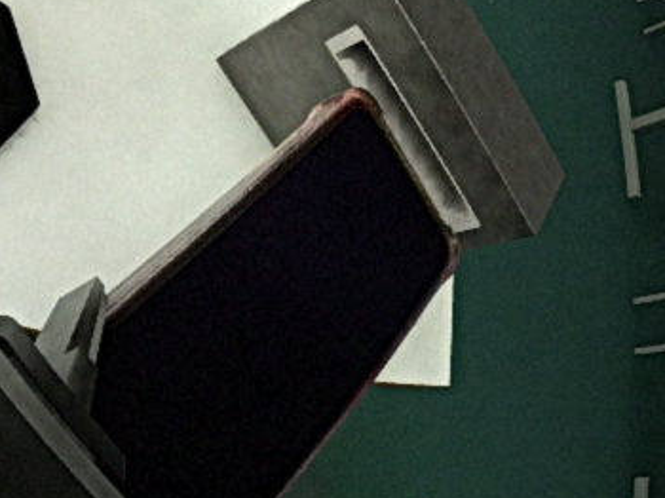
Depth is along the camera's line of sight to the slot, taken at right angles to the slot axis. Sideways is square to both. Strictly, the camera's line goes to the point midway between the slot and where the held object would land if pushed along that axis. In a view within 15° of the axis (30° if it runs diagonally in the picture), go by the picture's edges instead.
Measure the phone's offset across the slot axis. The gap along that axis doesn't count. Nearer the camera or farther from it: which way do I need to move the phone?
Nearer the camera.

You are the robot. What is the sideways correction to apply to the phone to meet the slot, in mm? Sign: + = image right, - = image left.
-8.7 mm

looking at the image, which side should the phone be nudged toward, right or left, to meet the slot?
left

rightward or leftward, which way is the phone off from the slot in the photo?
rightward
